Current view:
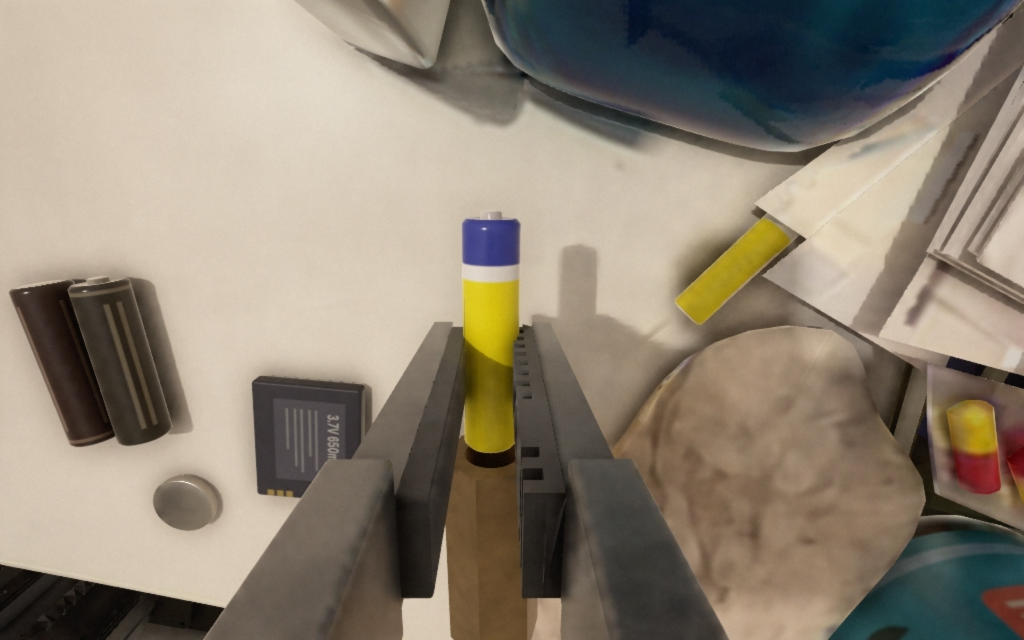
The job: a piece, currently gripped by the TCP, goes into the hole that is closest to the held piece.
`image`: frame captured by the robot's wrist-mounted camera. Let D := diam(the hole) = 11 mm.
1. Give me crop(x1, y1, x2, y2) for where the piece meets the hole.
crop(320, 190, 640, 510)
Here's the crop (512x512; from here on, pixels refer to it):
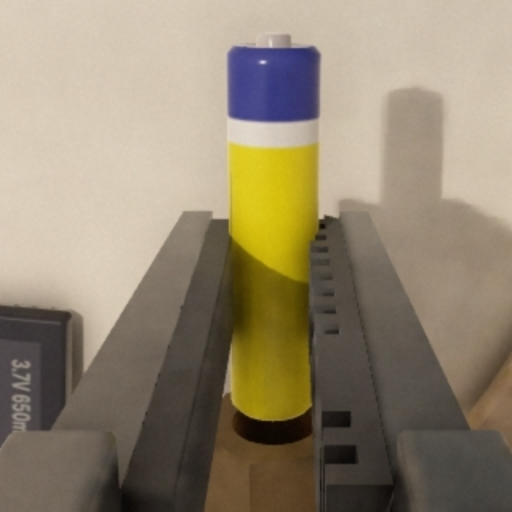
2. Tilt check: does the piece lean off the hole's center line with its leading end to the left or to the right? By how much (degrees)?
left, 1°
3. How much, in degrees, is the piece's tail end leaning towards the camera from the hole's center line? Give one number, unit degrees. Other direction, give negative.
-1
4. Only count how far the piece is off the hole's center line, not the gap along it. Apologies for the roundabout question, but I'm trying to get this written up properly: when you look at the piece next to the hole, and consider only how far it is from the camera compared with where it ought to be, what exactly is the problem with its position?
It's too close to the camera
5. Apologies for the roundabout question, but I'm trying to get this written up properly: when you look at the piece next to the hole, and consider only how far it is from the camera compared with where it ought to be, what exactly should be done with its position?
Move it farther from the camera
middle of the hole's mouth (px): (275, 420)
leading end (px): (273, 403)
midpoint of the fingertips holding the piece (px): (275, 261)
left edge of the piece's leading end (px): (231, 404)
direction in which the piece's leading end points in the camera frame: [-0.01, 0.97, 0.26]
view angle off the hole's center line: 59°
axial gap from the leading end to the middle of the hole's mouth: 3.5 mm
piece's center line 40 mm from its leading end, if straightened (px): (268, 73)
